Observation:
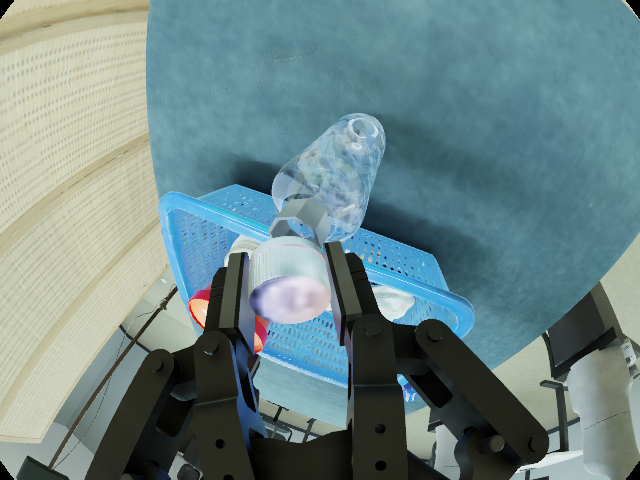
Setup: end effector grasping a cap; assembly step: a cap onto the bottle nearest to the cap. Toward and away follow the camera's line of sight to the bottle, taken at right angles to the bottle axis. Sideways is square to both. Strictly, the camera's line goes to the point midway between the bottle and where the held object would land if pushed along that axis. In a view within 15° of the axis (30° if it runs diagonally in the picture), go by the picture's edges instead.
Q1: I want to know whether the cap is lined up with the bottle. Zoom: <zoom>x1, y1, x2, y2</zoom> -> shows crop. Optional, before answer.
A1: <zoom>210, 190, 370, 350</zoom>
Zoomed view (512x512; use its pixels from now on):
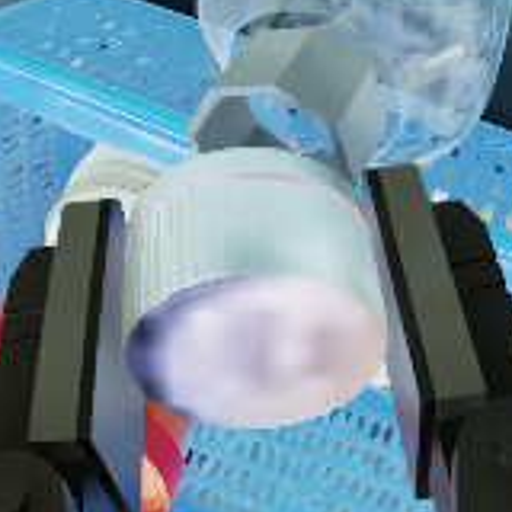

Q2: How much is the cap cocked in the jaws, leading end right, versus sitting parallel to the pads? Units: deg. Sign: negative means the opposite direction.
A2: 0

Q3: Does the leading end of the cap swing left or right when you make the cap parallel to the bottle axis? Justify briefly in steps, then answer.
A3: Leading end at (248, 240)
20 mm back along its center line: (256, 363)
If it were straight, that would be at (183, 352)
The difference has a component of 68.1 px right
At about 8.56 px/mm, that's 68.1 / 8.56 = 8.0 mm
Its back end leans asin(8.0 / 20) = 24° that way, so its leading end points left
Final answer: right
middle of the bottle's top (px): (267, 159)
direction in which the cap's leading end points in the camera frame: [-0.13, -0.65, 0.75]

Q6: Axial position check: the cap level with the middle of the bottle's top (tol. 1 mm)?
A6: no
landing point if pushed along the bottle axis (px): (290, 167)
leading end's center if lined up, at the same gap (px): (222, 231)
